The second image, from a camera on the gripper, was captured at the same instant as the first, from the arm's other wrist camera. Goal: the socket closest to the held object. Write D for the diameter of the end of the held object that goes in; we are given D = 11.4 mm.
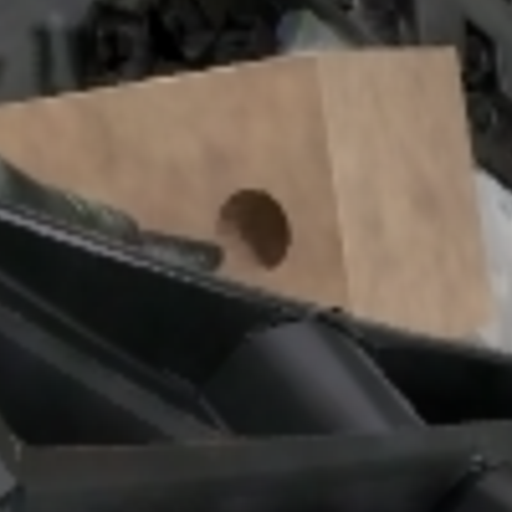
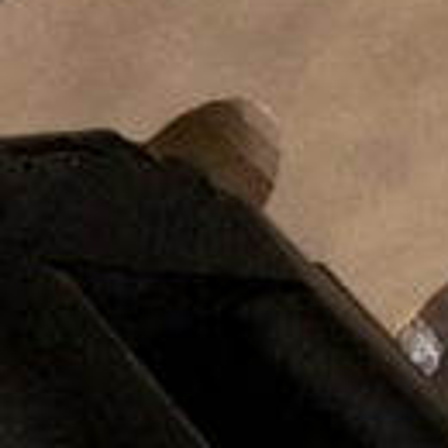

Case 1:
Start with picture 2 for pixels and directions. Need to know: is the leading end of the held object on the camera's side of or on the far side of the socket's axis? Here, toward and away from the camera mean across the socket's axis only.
camera's side
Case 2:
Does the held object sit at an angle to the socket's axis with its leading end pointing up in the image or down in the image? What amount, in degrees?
up, 4.1°
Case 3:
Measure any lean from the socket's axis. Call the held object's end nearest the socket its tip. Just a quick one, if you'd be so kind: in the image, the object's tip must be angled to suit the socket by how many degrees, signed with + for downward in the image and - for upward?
+4.1°
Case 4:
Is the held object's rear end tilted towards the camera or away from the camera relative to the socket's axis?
away
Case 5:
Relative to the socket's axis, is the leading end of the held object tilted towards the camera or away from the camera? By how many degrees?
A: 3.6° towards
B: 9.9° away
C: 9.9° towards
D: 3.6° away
C
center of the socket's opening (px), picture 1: (252, 232)
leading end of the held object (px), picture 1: (211, 257)
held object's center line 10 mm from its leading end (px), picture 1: (170, 251)
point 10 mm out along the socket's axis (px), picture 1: (215, 239)
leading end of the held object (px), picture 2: (295, 292)
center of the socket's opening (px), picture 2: (190, 198)
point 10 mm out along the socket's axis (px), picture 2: (288, 293)
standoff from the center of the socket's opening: 12.0 mm
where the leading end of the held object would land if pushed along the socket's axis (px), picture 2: (175, 177)
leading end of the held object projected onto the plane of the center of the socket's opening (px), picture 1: (256, 248)
